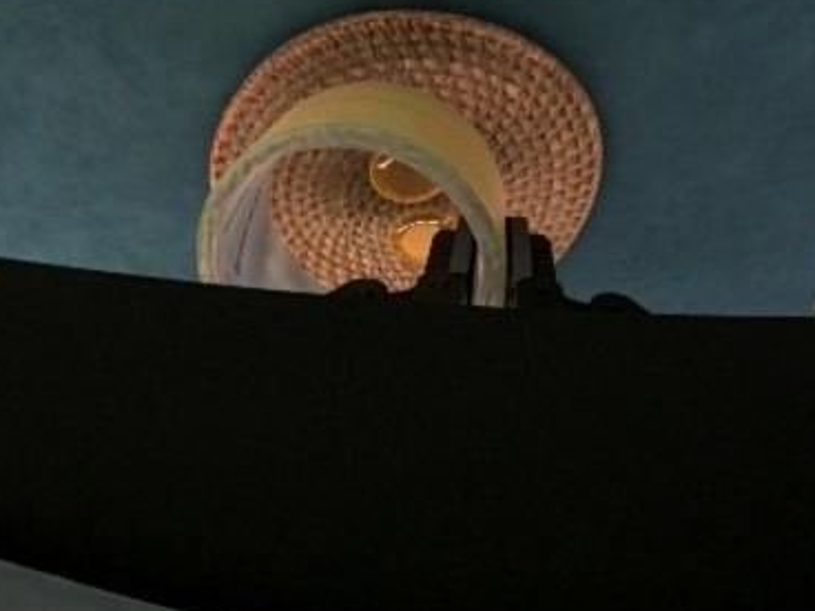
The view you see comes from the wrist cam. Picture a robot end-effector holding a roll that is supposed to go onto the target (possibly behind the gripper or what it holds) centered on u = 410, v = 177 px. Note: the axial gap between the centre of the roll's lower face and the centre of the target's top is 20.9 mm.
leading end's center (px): (376, 207)
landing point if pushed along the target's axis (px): (376, 170)
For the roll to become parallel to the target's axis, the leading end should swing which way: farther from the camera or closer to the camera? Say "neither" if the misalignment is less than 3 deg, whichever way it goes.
closer
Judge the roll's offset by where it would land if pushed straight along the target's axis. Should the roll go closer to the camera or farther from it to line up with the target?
Farther
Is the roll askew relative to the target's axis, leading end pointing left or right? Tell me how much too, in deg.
right, 9 deg
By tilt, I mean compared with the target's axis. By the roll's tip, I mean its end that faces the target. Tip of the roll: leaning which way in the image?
Right
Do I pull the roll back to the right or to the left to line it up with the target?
right
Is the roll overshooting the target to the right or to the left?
left
